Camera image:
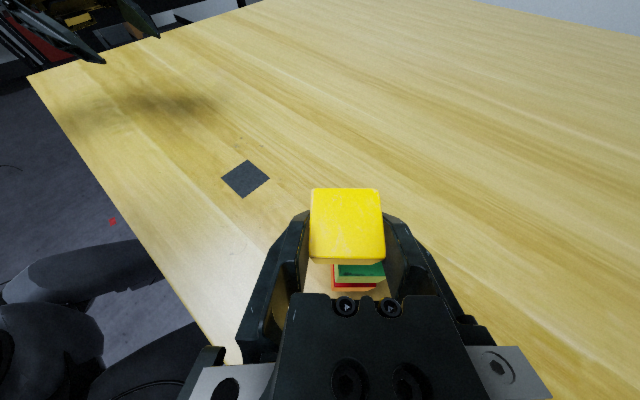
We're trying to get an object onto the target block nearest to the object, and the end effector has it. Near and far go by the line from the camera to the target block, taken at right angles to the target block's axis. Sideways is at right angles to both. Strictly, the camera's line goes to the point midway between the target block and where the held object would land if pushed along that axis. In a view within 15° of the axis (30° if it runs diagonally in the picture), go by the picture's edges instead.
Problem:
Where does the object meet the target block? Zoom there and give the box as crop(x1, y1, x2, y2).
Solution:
crop(280, 170, 440, 330)
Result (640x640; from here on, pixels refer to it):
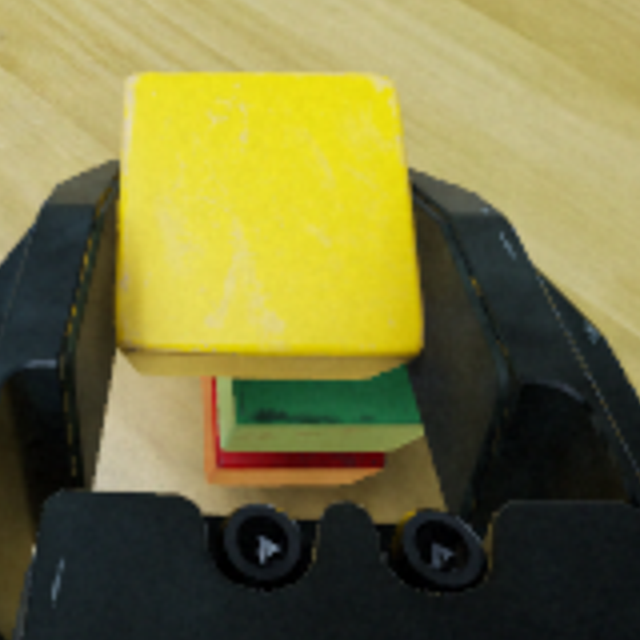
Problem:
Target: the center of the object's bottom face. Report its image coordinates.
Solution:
[247, 264]
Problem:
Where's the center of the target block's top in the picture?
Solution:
[330, 317]
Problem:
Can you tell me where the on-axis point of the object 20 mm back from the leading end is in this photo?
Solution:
[254, 237]
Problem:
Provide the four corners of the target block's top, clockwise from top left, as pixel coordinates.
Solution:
[225, 223], [413, 223], [451, 424], [235, 424]
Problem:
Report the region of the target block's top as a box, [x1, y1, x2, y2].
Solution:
[225, 223, 451, 424]
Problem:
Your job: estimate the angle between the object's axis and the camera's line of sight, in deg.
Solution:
13
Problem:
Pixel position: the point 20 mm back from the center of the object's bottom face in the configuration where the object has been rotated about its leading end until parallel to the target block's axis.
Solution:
[260, 221]
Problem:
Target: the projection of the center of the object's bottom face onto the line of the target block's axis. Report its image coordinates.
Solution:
[348, 291]
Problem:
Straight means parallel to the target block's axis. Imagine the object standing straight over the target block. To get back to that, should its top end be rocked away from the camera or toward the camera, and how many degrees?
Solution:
Away from the camera, 8 degrees.
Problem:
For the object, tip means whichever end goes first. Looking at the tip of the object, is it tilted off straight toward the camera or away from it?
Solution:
Away
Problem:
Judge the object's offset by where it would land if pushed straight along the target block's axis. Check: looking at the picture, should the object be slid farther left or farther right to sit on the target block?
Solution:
Farther right
